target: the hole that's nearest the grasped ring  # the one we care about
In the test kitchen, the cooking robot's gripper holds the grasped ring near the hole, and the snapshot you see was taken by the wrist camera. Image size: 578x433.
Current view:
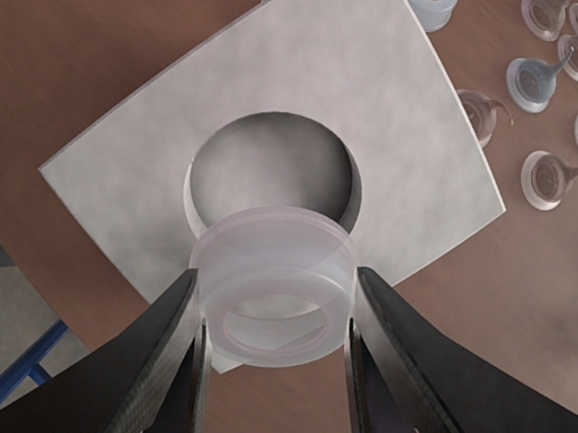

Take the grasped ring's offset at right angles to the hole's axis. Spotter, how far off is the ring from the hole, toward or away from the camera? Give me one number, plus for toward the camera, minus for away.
-18 mm

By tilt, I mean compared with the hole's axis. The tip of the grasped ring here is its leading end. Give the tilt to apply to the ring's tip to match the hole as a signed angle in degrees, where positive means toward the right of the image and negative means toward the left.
-2°

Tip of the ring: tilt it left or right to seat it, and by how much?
Left by 2°

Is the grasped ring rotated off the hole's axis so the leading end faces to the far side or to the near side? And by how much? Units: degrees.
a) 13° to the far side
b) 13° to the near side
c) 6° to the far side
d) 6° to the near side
b
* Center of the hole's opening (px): (273, 200)
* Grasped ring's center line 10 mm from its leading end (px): (275, 300)
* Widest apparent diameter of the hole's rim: 179 px
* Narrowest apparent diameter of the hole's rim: 163 px
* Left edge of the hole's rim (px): (184, 208)
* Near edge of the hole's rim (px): (265, 111)
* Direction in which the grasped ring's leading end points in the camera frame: [0.01, -0.48, 0.88]
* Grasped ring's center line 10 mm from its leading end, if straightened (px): (276, 293)
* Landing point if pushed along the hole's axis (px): (273, 260)
